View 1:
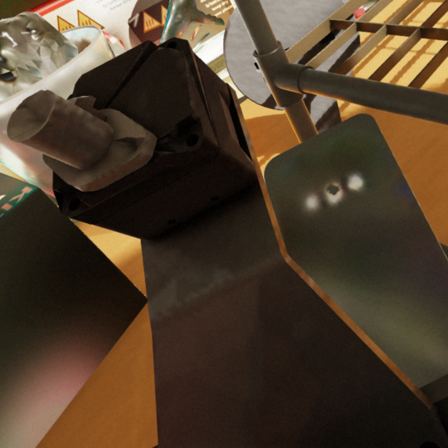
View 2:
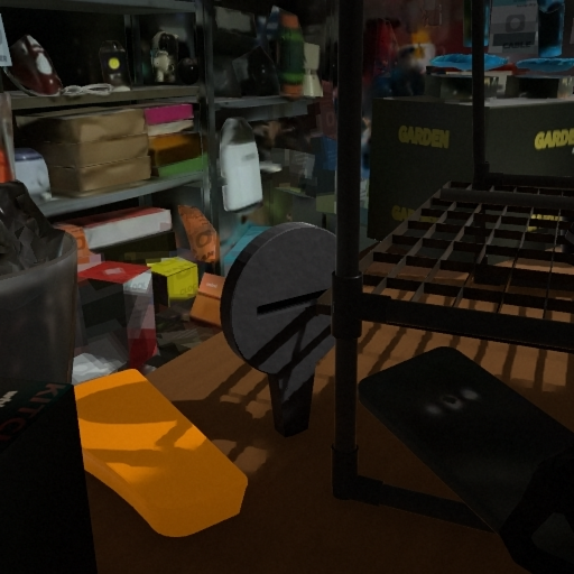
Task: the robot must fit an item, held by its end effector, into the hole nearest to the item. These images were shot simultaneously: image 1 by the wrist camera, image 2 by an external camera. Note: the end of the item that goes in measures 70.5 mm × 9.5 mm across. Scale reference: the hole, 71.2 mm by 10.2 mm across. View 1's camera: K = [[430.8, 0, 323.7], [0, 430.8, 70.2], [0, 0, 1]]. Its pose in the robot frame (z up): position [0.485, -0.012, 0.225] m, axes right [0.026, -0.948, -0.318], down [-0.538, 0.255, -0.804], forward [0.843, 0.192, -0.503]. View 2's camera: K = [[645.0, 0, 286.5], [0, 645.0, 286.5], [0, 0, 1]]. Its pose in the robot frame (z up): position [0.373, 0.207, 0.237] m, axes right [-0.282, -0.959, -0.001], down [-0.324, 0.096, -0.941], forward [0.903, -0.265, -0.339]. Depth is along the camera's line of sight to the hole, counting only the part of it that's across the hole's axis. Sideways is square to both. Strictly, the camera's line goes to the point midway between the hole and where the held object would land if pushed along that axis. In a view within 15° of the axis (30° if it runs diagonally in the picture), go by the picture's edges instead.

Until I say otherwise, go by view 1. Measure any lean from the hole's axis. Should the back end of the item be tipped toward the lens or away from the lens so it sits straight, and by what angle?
Toward the lens, 8°
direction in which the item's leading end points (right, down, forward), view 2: [-0.50, -0.43, 0.75]
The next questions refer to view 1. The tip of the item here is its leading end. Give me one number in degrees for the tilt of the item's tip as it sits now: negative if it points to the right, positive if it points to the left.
-5°
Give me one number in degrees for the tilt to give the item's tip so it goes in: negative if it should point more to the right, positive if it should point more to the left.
+5°
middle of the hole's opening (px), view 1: (295, 50)
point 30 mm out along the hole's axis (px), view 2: (323, 315)
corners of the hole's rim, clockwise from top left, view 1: (253, 63), (332, 28), (336, 38), (258, 73)
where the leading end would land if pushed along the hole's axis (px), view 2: (281, 305)
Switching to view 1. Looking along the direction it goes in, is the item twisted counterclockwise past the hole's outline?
Yes.
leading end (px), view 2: (400, 367)
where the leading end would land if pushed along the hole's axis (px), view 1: (278, 56)
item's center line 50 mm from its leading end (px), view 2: (461, 417)
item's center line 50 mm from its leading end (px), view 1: (341, 210)
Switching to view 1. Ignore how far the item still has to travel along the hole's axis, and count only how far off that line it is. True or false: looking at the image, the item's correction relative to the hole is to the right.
True
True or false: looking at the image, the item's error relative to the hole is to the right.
False
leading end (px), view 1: (317, 139)
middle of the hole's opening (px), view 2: (298, 302)
